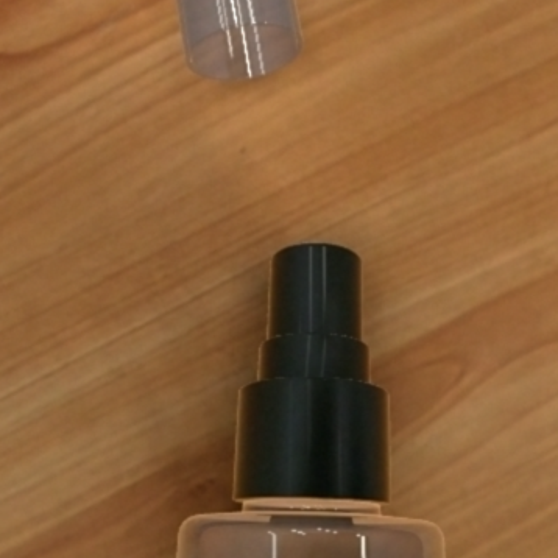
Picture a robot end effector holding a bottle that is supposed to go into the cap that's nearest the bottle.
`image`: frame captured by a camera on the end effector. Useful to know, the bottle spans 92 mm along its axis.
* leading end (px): [316, 258]
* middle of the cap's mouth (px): [244, 54]
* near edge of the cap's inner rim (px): [238, 27]
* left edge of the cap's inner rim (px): [190, 64]
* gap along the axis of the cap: 35 mm
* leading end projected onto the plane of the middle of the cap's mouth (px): [279, 53]

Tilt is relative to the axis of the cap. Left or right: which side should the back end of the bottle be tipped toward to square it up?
Right

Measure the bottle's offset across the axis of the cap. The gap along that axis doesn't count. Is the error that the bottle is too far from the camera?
Yes

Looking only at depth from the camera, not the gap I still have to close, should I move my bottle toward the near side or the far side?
Toward the near side.

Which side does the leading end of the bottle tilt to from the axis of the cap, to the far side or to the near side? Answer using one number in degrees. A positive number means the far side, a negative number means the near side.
13

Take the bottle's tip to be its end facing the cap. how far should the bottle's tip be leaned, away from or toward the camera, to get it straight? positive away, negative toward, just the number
-13°
